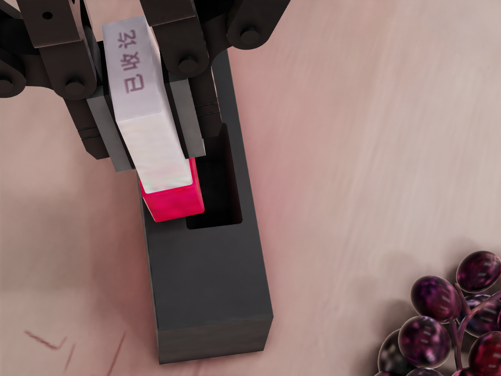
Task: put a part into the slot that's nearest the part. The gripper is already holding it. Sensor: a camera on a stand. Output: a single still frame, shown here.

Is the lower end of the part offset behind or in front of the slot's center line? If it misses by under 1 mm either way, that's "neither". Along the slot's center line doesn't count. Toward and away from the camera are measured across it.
In front

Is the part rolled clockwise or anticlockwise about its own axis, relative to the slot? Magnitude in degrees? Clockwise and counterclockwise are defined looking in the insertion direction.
Anticlockwise, 1 degree

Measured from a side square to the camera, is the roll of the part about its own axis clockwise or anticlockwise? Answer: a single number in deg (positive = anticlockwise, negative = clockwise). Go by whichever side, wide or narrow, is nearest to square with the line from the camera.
-11

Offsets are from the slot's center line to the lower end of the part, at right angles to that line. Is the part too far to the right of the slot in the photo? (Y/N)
N

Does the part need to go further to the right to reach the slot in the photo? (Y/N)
Y

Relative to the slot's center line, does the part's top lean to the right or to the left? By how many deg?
Left, 10 degrees

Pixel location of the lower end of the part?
(171, 168)

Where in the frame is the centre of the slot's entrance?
(207, 174)

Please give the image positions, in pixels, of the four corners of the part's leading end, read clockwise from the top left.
(139, 126), (188, 115), (205, 212), (154, 223)

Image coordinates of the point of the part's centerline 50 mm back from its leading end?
(142, 94)

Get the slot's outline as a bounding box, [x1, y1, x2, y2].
[172, 122, 243, 229]

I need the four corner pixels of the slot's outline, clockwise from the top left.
(172, 127), (226, 122), (243, 223), (186, 229)

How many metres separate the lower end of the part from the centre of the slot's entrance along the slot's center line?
0.009 m

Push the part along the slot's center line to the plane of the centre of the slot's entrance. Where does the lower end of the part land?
(171, 179)

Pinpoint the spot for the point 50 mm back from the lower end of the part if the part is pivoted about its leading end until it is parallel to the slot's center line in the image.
(171, 92)

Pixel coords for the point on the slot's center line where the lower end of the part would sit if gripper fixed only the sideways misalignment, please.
(208, 163)
